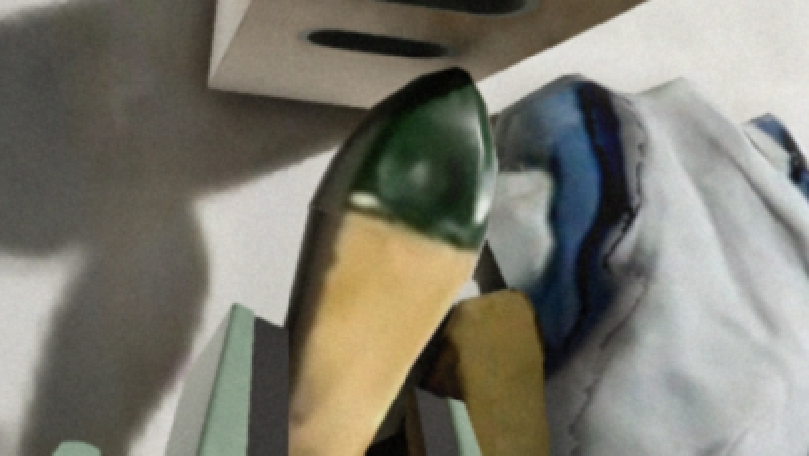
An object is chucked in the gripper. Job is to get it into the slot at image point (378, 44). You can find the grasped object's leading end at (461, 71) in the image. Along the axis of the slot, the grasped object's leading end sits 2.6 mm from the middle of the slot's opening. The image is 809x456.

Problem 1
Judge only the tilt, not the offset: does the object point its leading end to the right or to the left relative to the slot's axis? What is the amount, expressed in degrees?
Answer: Right, 19 degrees
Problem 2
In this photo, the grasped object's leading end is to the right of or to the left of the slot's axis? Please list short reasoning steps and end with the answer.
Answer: Leading end at (461, 71), slot at (378, 44)
Gap along the axis ≈ 2.6 mm
Pushed straight in, it lands at (461, 60)
Its miss has a component of 83.7 px to the right
Scale that way ≈ 4.66 px/mm
Offset = 83.7 / 4.66 = 18.0 mm
Answer: Right
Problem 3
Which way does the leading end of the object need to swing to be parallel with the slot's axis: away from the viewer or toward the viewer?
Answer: Toward
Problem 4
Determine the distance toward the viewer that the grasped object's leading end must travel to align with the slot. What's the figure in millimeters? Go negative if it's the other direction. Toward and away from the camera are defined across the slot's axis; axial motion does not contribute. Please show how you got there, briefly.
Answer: Leading end at (461, 71), slot at (378, 44)
Gap along the axis ≈ 2.6 mm
Pushed straight in, it lands at (461, 60)
Its miss has a component of 10.5 px away from the viewer
Scale that way ≈ 1.13 px/mm
Offset = 10.5 / 1.13 = 9.3 mm
Answer: 9.3
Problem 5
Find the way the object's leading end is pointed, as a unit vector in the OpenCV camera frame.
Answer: [0.41, -0.89, 0.22]
